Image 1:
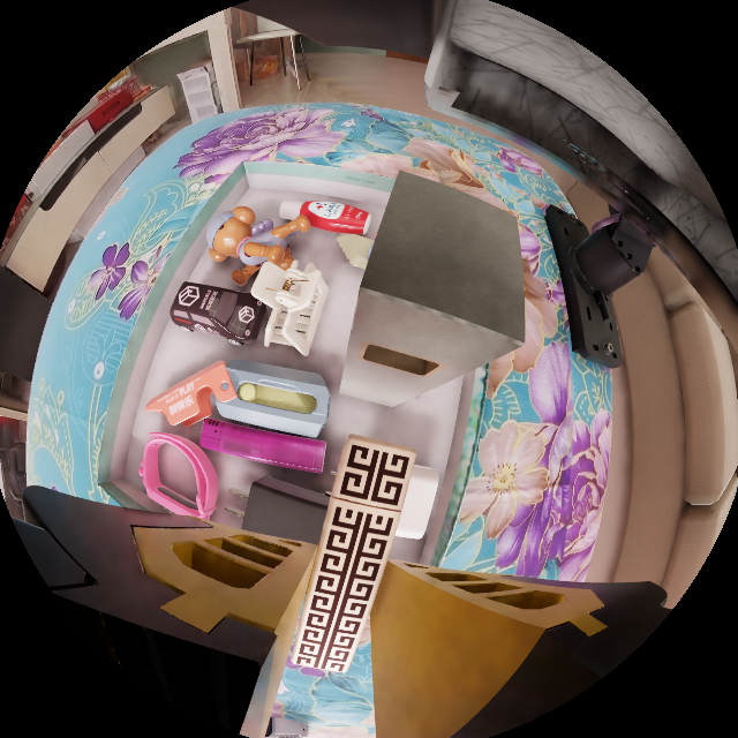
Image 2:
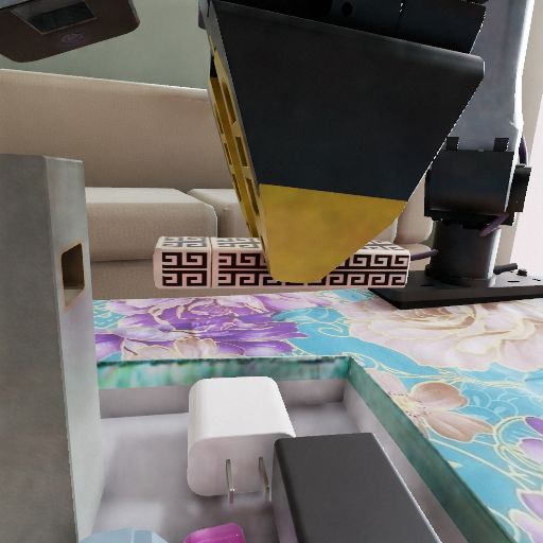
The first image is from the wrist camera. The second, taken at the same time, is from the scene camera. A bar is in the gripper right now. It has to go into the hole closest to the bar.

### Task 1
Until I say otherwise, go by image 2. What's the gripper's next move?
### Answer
Turn the bar 2.7° clockwise, as seen from its rear end. Shift the bar 0.0036 m down in the image and 0.0014 m away from the camera. Then guide it straight in.
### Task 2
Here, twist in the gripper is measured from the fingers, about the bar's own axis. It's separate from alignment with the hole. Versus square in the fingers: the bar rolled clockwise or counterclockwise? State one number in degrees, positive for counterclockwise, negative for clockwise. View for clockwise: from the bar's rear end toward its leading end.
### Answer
0.9
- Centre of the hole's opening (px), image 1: (399, 361)
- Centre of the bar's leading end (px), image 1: (381, 440)
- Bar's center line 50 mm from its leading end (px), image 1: (338, 598)
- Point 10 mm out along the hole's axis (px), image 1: (391, 393)
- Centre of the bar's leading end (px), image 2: (155, 261)
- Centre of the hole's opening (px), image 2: (73, 273)
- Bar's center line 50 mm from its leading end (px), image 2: (312, 262)
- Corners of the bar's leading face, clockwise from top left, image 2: (157, 235), (158, 272), (153, 289), (152, 247)
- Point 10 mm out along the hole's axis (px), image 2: (109, 272)
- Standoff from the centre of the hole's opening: 0.0238 m
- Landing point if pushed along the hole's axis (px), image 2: (72, 261)
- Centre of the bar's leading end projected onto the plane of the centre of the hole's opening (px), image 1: (400, 357)
